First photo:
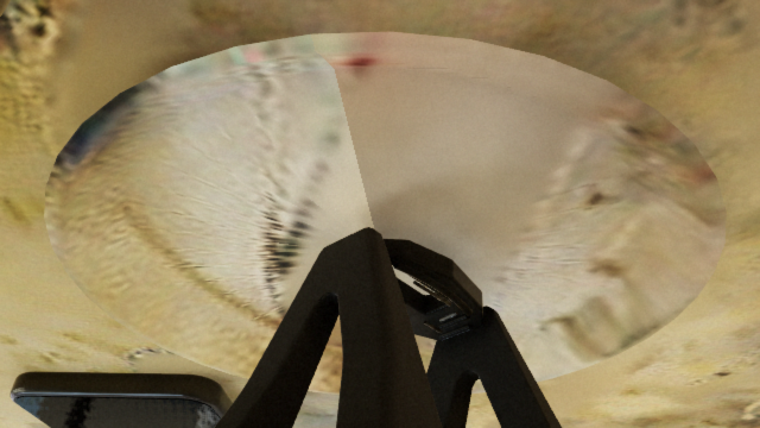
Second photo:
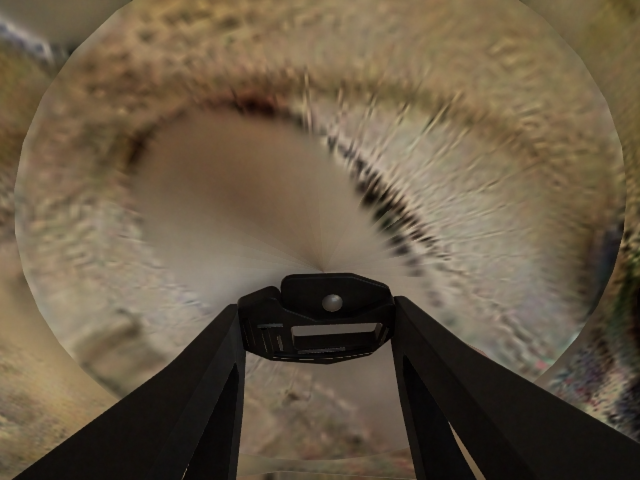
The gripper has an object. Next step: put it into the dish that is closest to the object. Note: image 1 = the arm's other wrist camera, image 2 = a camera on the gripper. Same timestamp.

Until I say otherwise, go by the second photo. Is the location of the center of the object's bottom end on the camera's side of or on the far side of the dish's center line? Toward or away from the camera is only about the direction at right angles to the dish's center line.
far side
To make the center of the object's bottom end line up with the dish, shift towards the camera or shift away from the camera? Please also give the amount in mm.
6.5 mm towards
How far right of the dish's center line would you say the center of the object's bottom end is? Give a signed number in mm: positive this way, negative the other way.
-1.4
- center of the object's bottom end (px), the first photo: [408, 282]
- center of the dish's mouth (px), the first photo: [383, 282]
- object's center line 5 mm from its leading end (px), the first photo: [408, 301]
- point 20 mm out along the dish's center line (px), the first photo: [379, 363]
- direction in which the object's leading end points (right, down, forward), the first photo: [0.05, -0.80, 0.59]
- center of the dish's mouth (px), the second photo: [321, 289]
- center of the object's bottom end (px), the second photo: [317, 314]
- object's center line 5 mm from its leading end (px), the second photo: [318, 327]
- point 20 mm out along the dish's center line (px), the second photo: [325, 347]
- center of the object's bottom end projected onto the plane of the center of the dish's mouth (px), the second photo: [317, 309]
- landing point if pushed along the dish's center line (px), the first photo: [409, 275]
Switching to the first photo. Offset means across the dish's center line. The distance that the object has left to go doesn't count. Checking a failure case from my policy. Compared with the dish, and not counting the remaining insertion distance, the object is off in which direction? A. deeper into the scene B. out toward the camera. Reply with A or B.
B
